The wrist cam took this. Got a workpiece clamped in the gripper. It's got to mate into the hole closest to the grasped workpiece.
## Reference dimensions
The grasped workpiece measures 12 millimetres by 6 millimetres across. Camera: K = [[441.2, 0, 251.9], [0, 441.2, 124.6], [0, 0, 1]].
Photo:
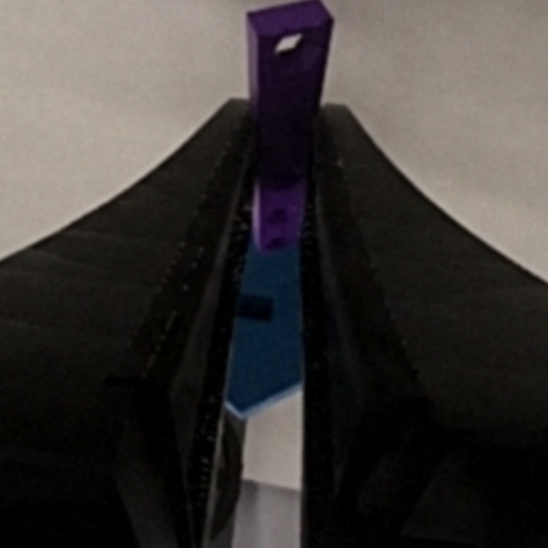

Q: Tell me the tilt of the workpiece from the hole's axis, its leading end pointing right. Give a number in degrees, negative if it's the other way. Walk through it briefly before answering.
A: Leading end at (275, 241)
50 mm back along its center line: (281, 148)
If it were straight, that would be at (277, 142)
The difference has a component of 3.7 px right
At about 4.72 px/mm, that's 3.7 / 4.72 = 0.8 mm
Its tail end leans asin(0.8 / 50) = 1° that way, so its leading end points left
Final answer: -1
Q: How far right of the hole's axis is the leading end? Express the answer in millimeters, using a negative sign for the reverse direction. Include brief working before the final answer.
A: Leading end at (275, 241), hole at (251, 306)
Gap along the axis ≈ 33.7 mm
Pushed straight in, it lands at (274, 280)
Its miss has a component of 24.1 px right
Scale that way ≈ 2.82 px/mm
Offset = 24.1 / 2.82 = 8.5 mm
Final answer: 8.5
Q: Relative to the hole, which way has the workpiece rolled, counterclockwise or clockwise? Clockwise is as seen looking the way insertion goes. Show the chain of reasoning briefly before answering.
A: Across its leading end, its midline runs from (256, 246) to (294, 235)
Matched to the hole, that would run from (255, 239) to (295, 243)
So it's rolled about 24° counterclockwise
Final answer: counterclockwise
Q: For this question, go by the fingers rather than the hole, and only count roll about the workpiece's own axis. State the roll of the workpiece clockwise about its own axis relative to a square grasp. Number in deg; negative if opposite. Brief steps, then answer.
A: Across its leading end, its midline runs from (256, 246) to (294, 235)
Square in the fingers, that would run from (255, 239) to (295, 242)
So it's rolled about 22° counterclockwise
Final answer: -22
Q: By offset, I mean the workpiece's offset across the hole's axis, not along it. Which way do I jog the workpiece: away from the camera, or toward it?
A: toward
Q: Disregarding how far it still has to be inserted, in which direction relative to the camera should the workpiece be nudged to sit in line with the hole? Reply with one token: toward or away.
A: toward
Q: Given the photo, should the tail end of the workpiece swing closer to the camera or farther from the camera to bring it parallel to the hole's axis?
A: farther
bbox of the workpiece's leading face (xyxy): [253, 226, 297, 256]
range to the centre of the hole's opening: 16.6 cm
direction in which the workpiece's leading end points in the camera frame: [0.02, 0.60, 0.80]
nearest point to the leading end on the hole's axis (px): (247, 271)
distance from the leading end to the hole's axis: 12.3 mm
